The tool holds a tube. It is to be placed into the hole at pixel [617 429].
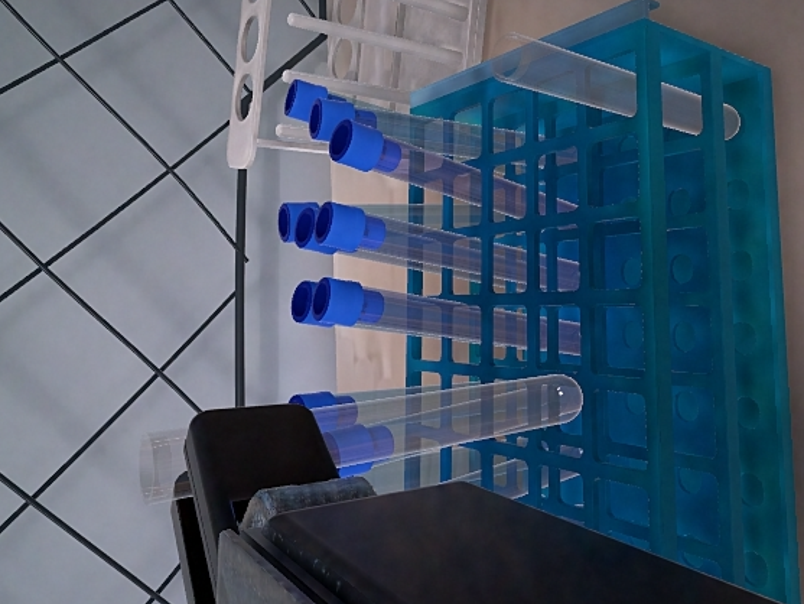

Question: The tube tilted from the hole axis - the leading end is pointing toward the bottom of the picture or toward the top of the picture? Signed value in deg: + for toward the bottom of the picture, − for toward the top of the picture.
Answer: -2

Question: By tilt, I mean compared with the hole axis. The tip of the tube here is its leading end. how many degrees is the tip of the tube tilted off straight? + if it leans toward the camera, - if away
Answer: +3°

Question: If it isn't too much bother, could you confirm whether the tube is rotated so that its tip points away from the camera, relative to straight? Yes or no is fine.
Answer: No

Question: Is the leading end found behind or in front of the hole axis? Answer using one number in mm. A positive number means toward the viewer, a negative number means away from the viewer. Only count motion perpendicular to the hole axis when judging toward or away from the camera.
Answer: -0.3

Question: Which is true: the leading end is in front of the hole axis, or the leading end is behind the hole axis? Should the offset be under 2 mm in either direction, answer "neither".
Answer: neither

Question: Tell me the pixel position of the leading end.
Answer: (576, 395)

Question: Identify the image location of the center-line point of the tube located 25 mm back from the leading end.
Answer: (497, 409)

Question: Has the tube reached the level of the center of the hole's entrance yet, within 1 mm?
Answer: no

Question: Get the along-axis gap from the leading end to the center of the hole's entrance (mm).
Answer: 12.9

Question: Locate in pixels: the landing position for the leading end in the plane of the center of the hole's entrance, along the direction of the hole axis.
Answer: (610, 392)

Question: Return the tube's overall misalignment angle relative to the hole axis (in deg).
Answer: 4
